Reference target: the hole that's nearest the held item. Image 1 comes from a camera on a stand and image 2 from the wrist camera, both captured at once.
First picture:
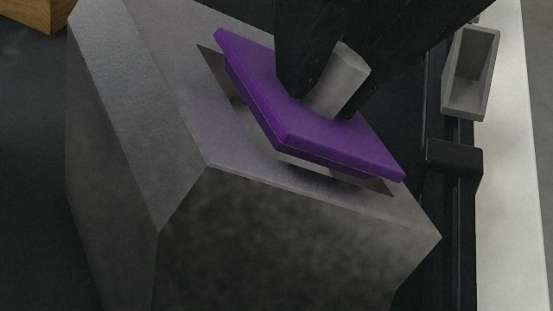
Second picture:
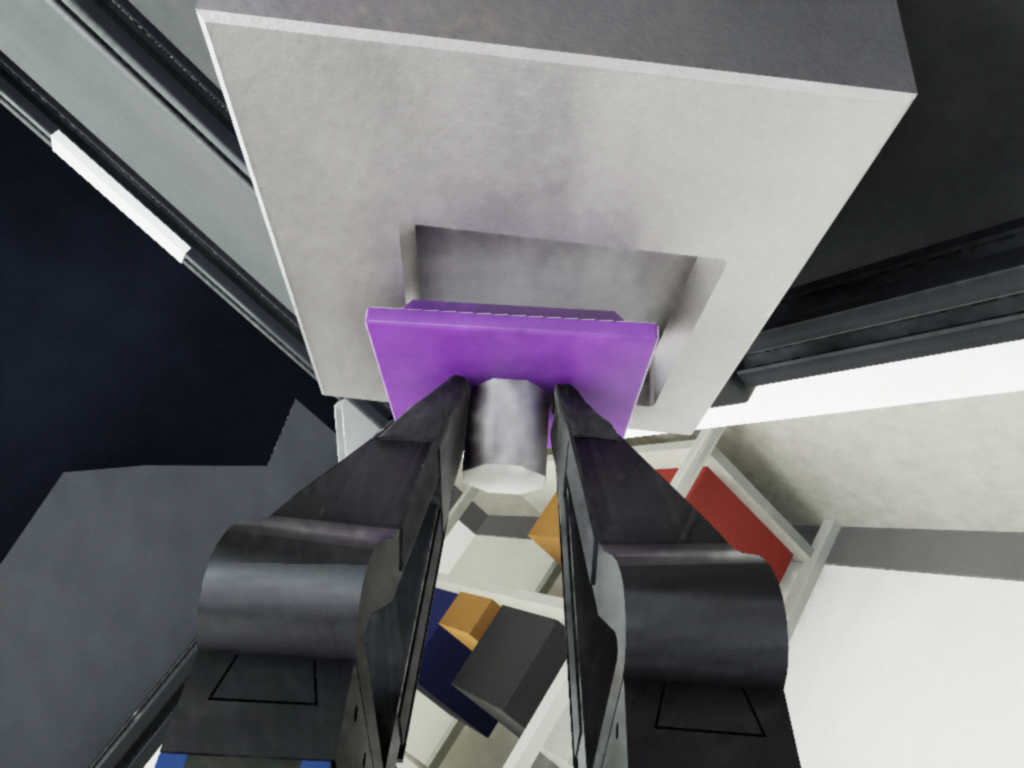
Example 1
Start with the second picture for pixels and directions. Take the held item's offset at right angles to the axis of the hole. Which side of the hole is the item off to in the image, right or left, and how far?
Left, 6.4 mm
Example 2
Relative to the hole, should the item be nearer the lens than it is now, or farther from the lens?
Nearer
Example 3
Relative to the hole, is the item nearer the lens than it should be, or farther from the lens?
Farther
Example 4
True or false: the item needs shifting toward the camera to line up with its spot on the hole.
True
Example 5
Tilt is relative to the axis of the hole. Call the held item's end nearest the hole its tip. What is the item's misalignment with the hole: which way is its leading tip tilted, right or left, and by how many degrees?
Left, 2 degrees
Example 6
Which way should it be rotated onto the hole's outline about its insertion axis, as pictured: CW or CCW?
CW
